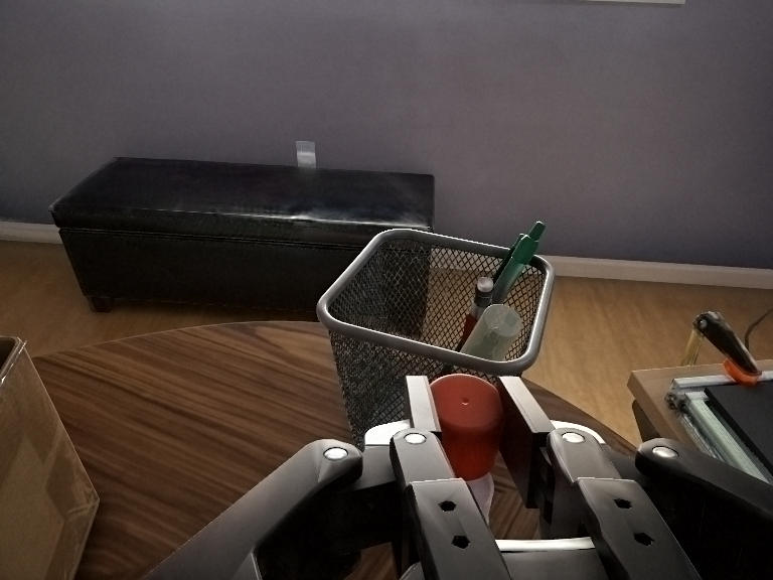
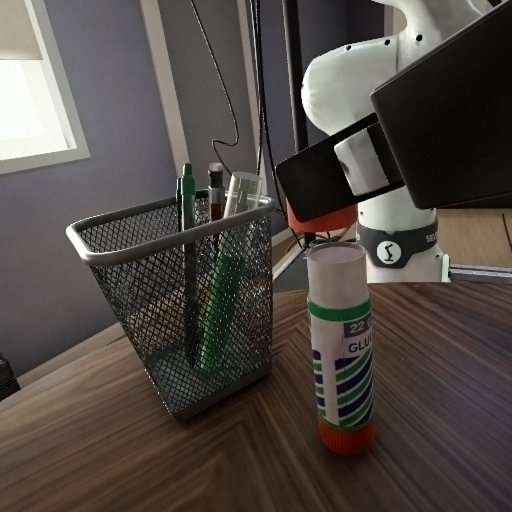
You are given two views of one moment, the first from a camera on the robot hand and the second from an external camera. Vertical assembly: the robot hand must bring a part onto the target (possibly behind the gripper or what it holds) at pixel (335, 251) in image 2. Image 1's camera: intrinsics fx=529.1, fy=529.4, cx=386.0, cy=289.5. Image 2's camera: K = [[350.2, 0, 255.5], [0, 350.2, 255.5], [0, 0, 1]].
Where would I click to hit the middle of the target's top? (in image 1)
(459, 482)

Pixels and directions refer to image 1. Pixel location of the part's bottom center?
(457, 447)

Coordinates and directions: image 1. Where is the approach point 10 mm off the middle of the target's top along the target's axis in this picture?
(462, 463)

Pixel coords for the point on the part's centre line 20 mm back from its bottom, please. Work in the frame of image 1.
(464, 404)

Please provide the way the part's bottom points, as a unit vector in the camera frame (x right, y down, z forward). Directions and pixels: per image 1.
[-0.04, 0.82, 0.56]

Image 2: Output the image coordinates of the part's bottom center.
(322, 221)

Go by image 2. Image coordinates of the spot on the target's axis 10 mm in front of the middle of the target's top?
(334, 228)

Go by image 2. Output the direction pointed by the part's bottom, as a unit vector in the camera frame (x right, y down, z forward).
[0.14, 0.92, 0.36]

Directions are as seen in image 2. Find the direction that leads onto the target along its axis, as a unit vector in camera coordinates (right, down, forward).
[0.14, 0.92, 0.36]

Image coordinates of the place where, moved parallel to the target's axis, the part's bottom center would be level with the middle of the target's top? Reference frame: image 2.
(324, 252)

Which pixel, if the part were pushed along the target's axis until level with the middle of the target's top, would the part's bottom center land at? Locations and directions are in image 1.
(452, 472)

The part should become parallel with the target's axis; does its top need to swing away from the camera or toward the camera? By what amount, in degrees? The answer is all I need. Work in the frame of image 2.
0°

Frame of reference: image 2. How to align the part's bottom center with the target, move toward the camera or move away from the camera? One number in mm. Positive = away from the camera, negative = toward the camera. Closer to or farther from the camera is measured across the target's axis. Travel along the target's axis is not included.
0

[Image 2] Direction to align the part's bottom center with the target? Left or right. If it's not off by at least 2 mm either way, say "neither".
right
